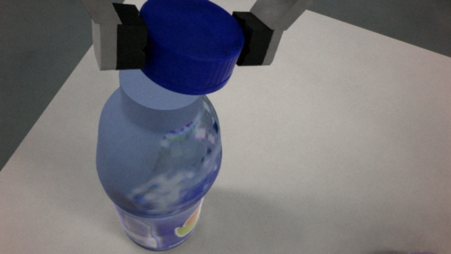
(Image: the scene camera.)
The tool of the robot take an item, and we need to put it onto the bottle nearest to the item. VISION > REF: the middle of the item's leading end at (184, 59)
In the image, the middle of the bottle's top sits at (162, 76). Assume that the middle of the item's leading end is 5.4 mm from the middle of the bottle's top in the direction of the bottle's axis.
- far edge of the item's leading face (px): (184, 29)
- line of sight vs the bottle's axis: 40°
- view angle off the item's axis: 51°
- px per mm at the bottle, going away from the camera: 1.9
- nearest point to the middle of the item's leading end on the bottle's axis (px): (163, 67)
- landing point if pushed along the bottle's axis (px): (183, 67)

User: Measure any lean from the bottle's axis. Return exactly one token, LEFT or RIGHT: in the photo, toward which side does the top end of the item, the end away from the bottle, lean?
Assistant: RIGHT

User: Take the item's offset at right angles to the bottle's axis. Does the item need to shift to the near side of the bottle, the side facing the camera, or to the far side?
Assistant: near

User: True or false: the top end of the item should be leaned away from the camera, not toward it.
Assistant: False

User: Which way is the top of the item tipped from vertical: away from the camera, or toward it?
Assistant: away
